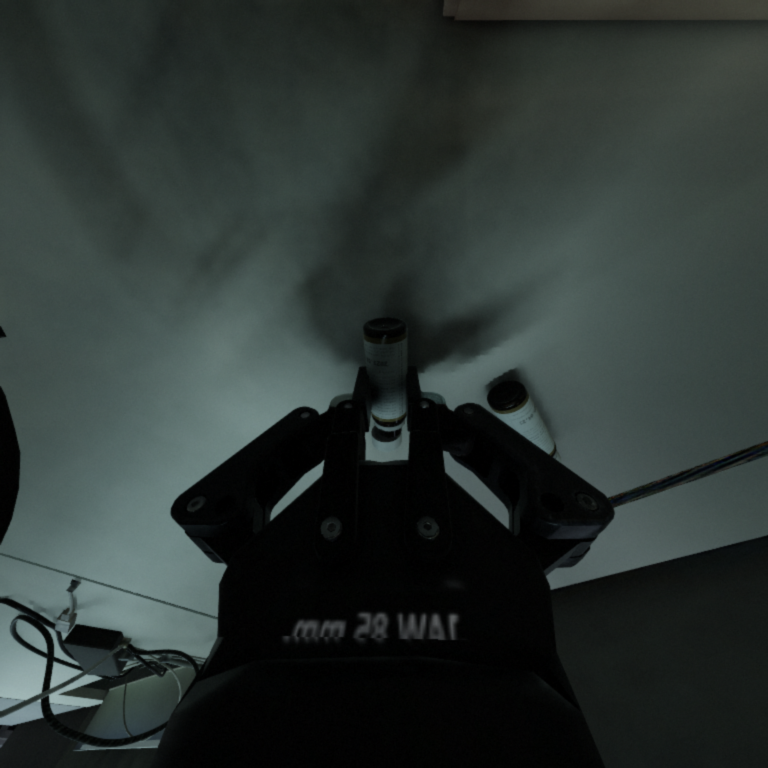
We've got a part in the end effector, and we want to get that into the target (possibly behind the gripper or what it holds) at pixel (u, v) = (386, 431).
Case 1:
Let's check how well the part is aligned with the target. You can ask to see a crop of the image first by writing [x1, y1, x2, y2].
[340, 340, 470, 470]
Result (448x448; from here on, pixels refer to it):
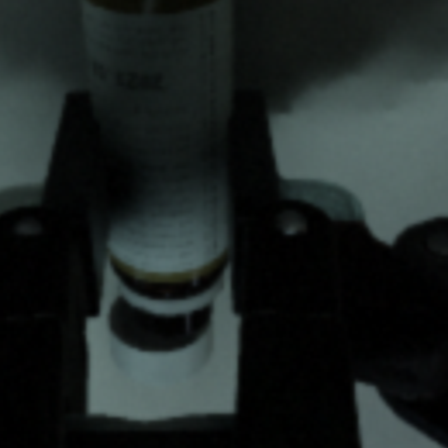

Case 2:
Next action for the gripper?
Move the part 0.0026 m left and 0.0019 m farther from the camera. Then push it straight in.

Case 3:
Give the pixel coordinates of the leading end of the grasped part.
(172, 308)

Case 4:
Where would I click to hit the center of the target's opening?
(159, 314)

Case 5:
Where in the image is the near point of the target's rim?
(161, 346)

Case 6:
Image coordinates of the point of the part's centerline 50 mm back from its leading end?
(161, 93)

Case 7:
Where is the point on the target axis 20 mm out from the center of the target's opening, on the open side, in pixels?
(155, 238)

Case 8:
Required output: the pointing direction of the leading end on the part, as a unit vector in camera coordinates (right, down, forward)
[0.05, 0.83, 0.55]

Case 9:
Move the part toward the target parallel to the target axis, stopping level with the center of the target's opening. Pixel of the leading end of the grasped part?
(172, 320)

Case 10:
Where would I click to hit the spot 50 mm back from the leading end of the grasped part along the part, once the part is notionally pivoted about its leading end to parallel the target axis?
(162, 90)

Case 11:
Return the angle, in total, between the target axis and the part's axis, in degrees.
1.2°
